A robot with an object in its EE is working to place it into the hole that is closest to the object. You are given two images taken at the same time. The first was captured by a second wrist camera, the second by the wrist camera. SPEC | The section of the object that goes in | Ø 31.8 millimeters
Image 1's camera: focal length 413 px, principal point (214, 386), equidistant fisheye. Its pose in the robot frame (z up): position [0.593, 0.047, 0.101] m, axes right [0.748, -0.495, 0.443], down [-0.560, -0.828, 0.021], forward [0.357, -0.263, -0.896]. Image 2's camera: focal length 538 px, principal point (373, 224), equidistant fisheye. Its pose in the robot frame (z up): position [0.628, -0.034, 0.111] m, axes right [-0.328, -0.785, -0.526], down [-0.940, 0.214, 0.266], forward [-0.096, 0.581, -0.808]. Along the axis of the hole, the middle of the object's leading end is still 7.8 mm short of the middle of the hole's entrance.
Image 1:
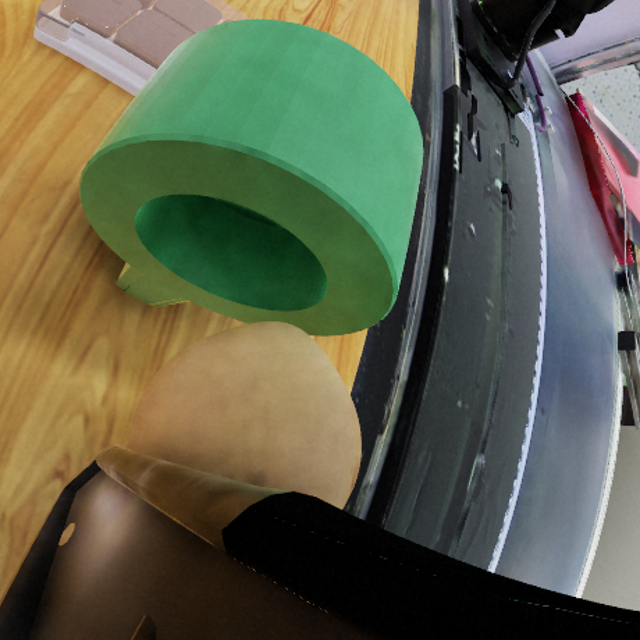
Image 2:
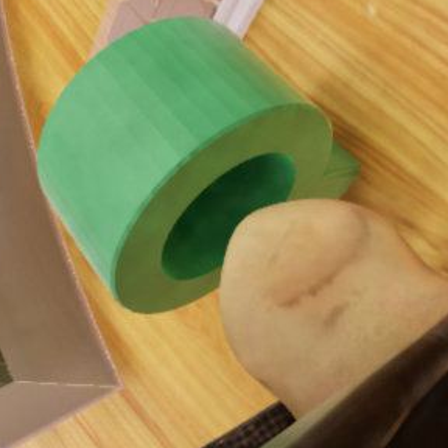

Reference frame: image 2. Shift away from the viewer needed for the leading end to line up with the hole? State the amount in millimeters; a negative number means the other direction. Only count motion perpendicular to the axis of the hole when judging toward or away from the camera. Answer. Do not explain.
12.8
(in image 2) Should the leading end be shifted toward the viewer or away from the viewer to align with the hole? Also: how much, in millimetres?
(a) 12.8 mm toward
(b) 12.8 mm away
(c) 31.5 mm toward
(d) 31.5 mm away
b
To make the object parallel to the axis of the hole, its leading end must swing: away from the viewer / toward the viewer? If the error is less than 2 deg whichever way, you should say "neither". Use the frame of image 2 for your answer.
neither
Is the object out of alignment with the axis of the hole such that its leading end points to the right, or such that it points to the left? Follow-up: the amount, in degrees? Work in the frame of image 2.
1 deg left
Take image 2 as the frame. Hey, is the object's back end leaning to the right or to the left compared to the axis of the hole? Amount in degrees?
1 deg right
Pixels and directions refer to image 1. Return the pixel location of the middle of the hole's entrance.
(228, 261)
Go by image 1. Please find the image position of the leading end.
(290, 327)
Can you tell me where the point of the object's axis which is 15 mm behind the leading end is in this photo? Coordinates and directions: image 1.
(254, 423)
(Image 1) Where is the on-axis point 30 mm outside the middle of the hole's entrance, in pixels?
(153, 438)
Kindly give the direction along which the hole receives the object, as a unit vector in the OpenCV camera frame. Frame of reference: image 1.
[0.36, -0.92, 0.16]
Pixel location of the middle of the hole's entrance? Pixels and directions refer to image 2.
(231, 219)
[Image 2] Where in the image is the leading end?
(245, 222)
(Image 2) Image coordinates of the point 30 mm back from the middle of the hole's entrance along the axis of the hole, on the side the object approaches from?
(339, 335)
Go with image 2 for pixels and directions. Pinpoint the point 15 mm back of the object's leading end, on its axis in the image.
(307, 286)
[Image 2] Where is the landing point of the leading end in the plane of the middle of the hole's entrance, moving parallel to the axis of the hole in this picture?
(216, 191)
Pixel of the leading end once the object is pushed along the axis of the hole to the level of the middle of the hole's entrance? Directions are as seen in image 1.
(305, 282)
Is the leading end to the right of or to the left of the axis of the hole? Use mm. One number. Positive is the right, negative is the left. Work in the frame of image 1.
12.5
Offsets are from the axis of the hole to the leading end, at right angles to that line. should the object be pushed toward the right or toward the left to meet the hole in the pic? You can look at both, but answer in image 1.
toward the left
